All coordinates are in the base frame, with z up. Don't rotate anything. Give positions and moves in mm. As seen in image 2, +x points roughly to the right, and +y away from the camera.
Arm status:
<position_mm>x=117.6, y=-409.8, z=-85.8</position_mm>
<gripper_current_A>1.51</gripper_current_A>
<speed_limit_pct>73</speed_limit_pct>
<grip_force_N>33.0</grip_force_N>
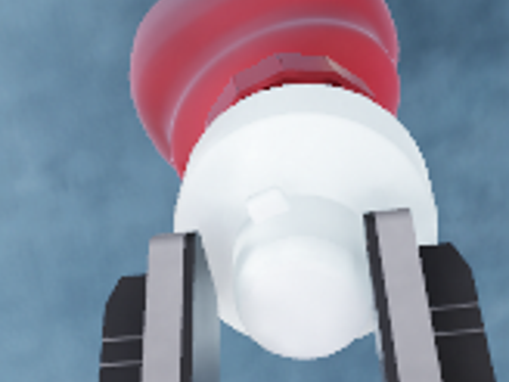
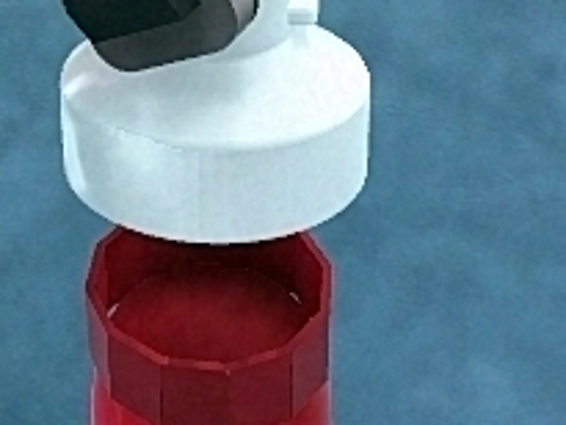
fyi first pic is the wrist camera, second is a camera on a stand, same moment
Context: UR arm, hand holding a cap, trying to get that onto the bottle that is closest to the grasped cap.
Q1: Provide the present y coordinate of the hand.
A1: -409.8

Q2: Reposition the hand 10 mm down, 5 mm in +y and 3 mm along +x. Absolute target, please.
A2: x=120.6, y=-404.8, z=-95.8
